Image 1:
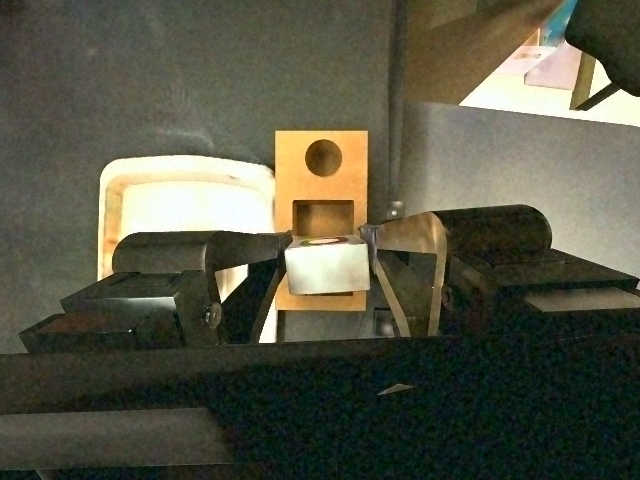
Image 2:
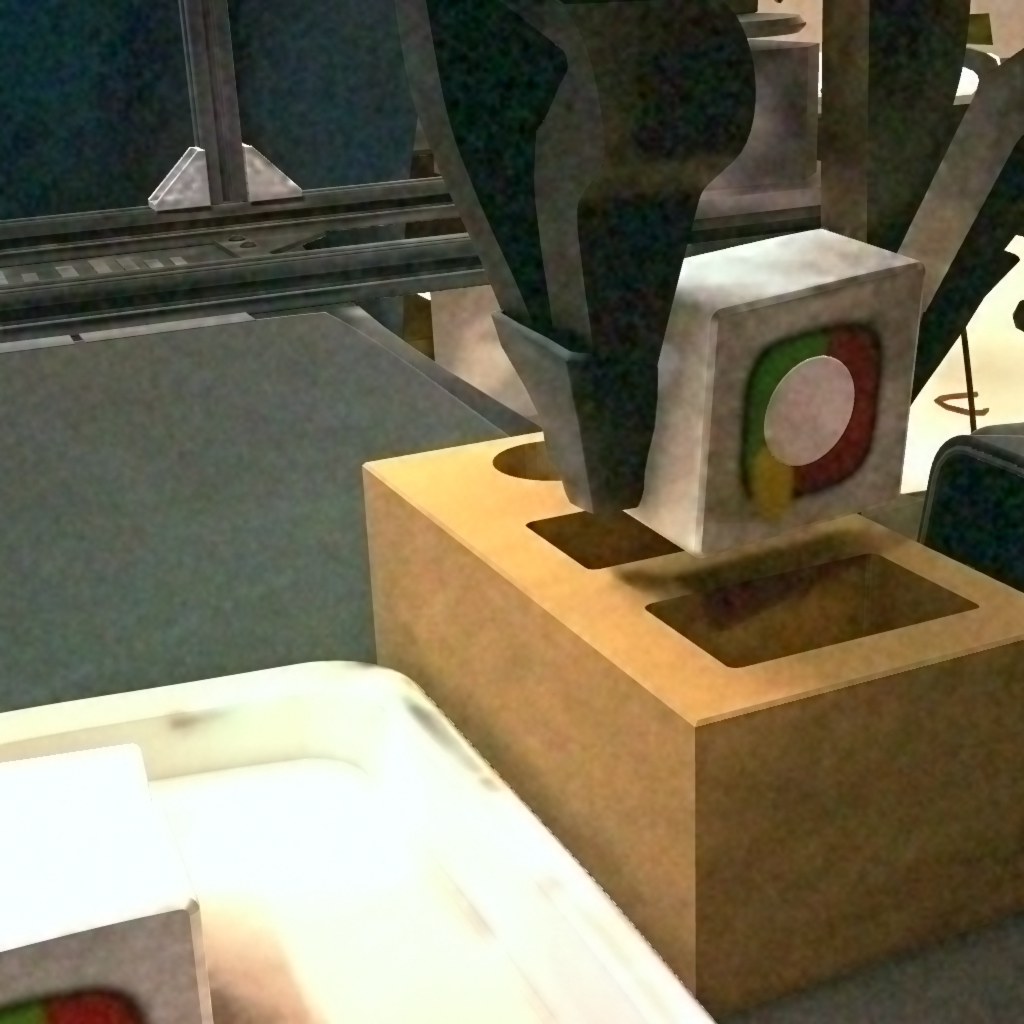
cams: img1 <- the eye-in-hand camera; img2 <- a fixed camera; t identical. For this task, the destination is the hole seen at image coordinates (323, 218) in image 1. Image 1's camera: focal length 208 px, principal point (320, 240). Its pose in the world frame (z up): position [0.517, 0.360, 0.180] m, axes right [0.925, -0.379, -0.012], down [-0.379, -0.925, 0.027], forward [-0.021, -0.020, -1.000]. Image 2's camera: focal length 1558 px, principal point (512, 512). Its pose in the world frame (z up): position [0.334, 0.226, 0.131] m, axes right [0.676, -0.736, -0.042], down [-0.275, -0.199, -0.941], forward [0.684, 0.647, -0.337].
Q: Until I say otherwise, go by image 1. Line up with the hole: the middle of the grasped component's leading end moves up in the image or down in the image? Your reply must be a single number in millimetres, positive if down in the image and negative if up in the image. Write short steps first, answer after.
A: Leading end at (326, 254), hole at (323, 218)
Gap along the axis ≈ 9.6 mm
Pushed straight in, it lands at (325, 252)
Its miss has a component of 34.5 px down in the image
Scale that way ≈ 1.52 px/mm
Offset = 34.5 / 1.52 = 22.7 mm
So: -22.7
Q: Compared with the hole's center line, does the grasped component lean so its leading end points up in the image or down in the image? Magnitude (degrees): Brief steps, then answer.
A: Leading end at (326, 254)
30 mm back along its center line: (326, 266)
If it were straight, that would be at (327, 260)
The difference has a component of 6.3 px down in the image
At about 2.12 px/mm, that's 6.3 / 2.12 = 3.0 mm
Its back end leans asin(3.0 / 30) = 6° that way, so its leading end points up in the image
So: up, 6°
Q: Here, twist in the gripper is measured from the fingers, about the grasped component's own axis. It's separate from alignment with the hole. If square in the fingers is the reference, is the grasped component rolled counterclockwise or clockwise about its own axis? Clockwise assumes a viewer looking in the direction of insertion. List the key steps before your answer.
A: Across its leading end, its midline runs from (295, 256) to (356, 251)
Square in the fingers, that would run from (295, 255) to (356, 252)
So it's rolled about 2° counterclockwise
So: counterclockwise
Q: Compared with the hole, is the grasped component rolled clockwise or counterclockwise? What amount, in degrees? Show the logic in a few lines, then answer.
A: Across its leading end, its midline runs from (295, 256) to (356, 251)
Matched to the hole, that would run from (295, 253) to (356, 254)
So it's rolled about 5° counterclockwise
So: counterclockwise, 5°
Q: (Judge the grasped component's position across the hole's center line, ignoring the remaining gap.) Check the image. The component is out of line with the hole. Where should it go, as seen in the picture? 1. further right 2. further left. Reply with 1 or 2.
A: 2
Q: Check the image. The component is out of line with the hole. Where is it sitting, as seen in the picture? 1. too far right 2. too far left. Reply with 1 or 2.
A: 1
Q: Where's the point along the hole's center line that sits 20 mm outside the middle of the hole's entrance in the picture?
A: (323, 215)
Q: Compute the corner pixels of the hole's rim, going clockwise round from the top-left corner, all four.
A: (292, 199), (354, 199), (353, 237), (292, 236)
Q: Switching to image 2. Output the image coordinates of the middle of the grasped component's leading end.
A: (756, 505)
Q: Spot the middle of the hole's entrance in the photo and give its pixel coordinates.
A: (667, 523)
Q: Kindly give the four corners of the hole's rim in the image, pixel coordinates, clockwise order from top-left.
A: (521, 523), (733, 481), (815, 522), (590, 571)
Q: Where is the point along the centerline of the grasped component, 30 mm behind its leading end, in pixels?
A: (768, 308)
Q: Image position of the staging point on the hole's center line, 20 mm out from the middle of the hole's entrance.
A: (666, 403)
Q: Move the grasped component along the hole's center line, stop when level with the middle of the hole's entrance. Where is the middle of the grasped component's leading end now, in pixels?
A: (755, 565)
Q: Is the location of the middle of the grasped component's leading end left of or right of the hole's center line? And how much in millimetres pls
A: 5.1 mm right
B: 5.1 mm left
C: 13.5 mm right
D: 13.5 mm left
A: C
